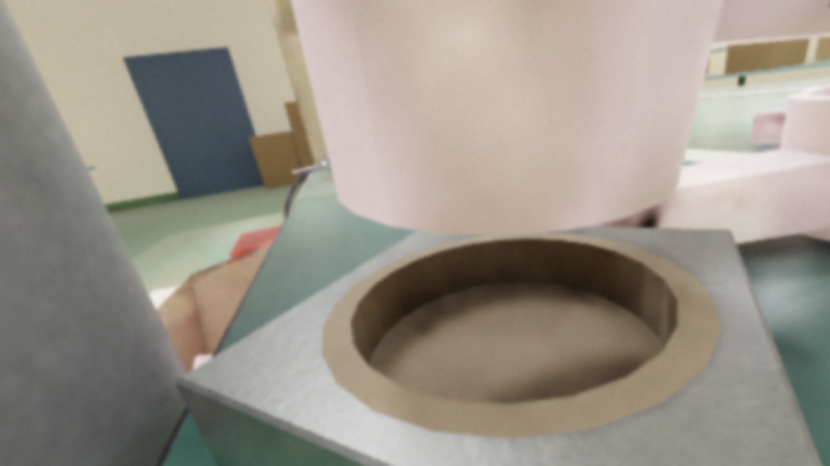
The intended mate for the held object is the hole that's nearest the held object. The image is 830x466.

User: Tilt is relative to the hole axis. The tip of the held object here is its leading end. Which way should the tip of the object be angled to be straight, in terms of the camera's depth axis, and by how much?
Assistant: Toward the camera, 6.0°
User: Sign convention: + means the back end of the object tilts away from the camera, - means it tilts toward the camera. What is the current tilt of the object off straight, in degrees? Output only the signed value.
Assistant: -6.0
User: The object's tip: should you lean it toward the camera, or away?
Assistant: toward
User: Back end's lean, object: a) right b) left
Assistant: a
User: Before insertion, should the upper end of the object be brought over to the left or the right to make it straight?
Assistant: left
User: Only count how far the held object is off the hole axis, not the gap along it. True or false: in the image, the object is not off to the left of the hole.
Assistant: True
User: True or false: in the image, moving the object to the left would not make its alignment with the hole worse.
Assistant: True
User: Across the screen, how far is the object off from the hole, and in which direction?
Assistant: 1.2 mm to the right
